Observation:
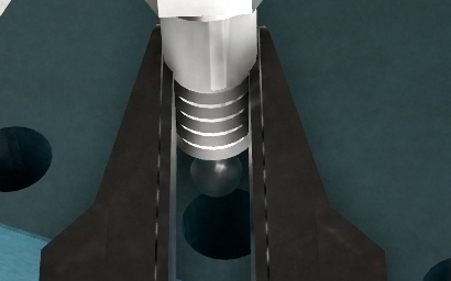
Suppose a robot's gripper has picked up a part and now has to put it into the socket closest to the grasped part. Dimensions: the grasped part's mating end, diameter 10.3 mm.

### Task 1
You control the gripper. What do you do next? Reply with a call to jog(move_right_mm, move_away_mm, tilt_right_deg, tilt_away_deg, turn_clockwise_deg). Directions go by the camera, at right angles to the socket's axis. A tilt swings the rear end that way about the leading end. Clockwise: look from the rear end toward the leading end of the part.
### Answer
jog(0.7, -4.8, -1, -1, 0)
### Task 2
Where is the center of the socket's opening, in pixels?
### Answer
(226, 223)
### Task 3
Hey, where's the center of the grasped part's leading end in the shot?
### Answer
(216, 179)
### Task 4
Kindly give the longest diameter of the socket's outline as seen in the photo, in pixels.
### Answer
90
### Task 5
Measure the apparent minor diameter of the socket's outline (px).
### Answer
72
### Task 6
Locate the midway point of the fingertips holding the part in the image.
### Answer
(211, 25)
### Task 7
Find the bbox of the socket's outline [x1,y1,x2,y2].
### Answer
[181, 187, 271, 260]
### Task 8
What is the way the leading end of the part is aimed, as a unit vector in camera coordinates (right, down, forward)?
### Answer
[0.07, 0.63, 0.77]
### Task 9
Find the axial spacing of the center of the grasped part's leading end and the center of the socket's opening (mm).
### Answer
2.8
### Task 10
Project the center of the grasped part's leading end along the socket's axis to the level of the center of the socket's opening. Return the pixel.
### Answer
(217, 193)
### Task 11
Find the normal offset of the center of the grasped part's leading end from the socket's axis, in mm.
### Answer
4.8
